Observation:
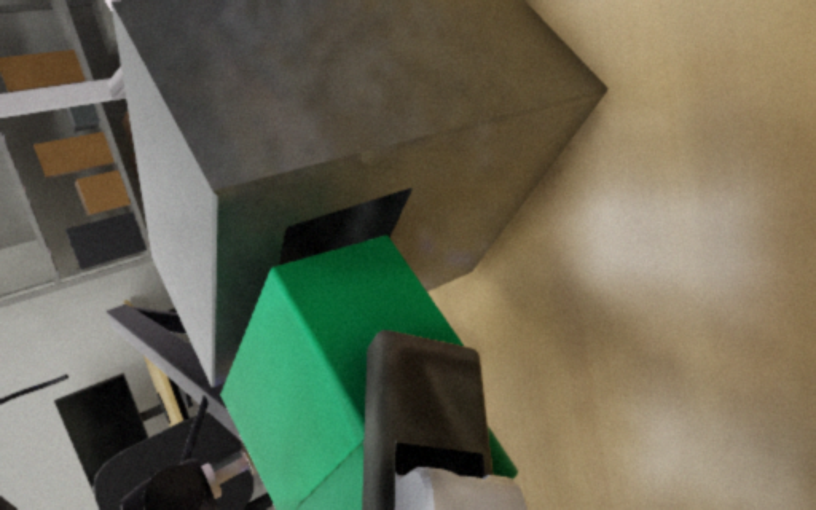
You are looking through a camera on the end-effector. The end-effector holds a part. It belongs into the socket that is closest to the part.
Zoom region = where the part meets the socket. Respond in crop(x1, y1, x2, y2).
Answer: crop(80, 70, 520, 510)
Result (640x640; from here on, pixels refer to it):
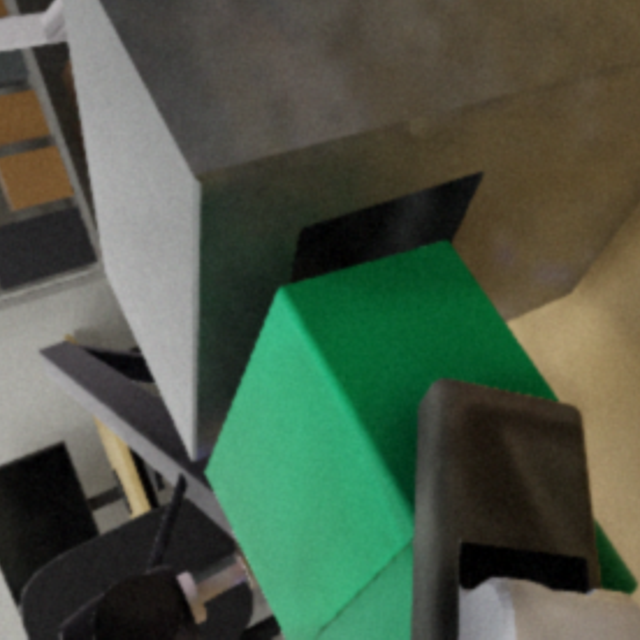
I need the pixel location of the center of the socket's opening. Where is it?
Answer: (362, 303)
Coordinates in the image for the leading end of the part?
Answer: (316, 366)
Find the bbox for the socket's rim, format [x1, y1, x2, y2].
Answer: [265, 169, 485, 408]
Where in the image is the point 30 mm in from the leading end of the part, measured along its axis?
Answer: (401, 515)
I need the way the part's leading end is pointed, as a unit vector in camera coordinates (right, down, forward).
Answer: [-0.54, -0.77, 0.34]
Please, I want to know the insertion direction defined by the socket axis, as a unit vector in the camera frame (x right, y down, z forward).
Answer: [-0.52, -0.78, 0.34]
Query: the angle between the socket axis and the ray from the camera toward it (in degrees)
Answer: 68 deg
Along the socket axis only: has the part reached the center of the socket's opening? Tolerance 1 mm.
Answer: No
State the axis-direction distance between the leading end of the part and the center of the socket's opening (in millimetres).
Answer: 6.8 mm
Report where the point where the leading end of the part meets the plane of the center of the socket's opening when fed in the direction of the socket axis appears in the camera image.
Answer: (299, 335)
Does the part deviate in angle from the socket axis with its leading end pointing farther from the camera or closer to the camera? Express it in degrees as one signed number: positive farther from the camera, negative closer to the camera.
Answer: 0
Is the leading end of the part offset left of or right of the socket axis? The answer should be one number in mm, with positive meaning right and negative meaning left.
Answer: -12.7
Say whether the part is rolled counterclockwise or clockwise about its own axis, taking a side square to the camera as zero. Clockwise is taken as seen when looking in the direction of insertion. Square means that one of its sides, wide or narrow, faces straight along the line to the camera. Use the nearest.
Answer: Clockwise
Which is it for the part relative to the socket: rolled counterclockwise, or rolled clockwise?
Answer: Clockwise
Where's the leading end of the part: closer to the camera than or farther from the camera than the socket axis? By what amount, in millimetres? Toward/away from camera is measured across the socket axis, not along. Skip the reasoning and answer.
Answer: Closer, 1.7 mm
